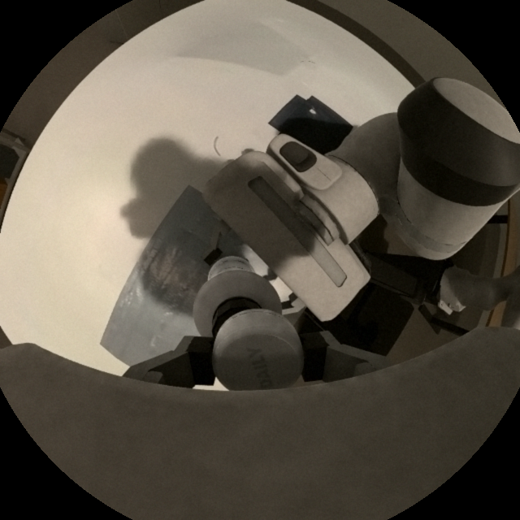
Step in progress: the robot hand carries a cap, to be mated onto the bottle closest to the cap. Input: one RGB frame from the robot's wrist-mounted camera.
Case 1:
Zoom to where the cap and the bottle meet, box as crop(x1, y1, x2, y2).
crop(160, 260, 320, 420)
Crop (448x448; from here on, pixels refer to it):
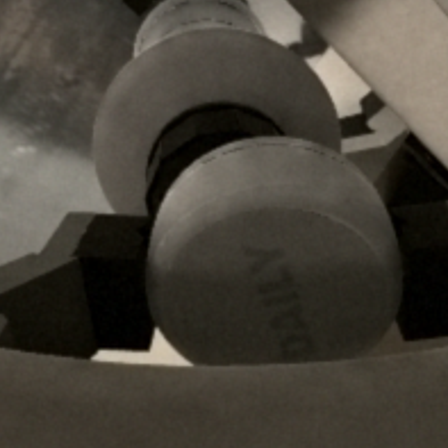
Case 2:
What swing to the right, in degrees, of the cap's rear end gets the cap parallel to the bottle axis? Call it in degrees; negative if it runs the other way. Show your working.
Leading end at (272, 242)
10 mm back along its center line: (274, 273)
If it were straight, that would be at (282, 272)
The difference has a component of 7.9 px to the left
At about 6.36 px/mm, that's 7.9 / 6.36 = 1.2 mm
Its rear end leans asin(1.2 / 10) = 7° that way, so its leading end points to the right
Answer: 7
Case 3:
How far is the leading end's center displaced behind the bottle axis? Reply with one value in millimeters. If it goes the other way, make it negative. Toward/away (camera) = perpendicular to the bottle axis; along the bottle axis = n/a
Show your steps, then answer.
Leading end at (272, 242), bottle at (228, 207)
Gap along the axis ≈ 20.3 mm
Pushed straight on, it lands at (257, 194)
Its miss has a component of 5.6 px toward the viewer
Scale that way ≈ 4.27 px/mm
Offset = 5.6 / 4.27 = 1.3 mm
Answer: -1.3
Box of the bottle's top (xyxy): [146, 131, 307, 274]
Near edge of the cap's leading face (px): (248, 137)
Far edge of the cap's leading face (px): (293, 328)
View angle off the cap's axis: 30°
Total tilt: 7°
